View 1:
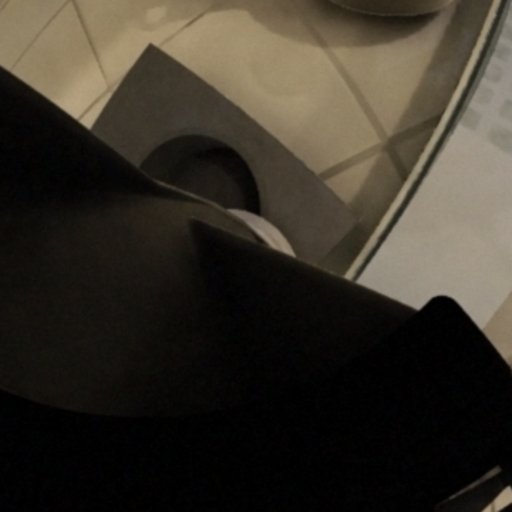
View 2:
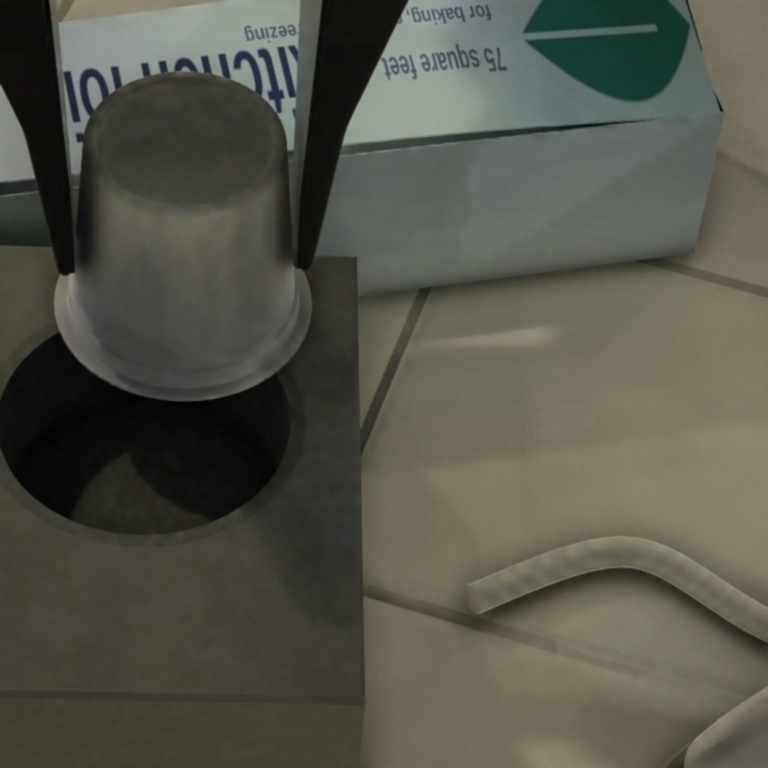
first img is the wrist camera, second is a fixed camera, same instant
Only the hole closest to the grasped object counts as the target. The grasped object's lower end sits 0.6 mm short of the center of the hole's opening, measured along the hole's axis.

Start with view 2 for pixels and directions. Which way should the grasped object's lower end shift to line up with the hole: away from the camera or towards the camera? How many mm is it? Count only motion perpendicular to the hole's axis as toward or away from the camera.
towards, 30 mm

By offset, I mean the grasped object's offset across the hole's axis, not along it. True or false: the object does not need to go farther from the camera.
True

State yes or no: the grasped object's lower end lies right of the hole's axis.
yes
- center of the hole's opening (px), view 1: (186, 210)
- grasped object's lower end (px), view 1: (229, 283)
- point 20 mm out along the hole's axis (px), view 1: (154, 209)
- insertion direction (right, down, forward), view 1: [0.43, -0.15, 0.89]
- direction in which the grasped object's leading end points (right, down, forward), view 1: [0.44, -0.14, 0.89]
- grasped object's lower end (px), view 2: (183, 303)
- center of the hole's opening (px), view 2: (144, 419)
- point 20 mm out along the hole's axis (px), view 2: (144, 350)
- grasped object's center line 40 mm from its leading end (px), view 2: (185, 161)
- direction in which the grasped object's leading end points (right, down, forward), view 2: [-0.07, 0.64, 0.76]
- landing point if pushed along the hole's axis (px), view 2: (183, 305)
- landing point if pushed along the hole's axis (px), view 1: (229, 283)
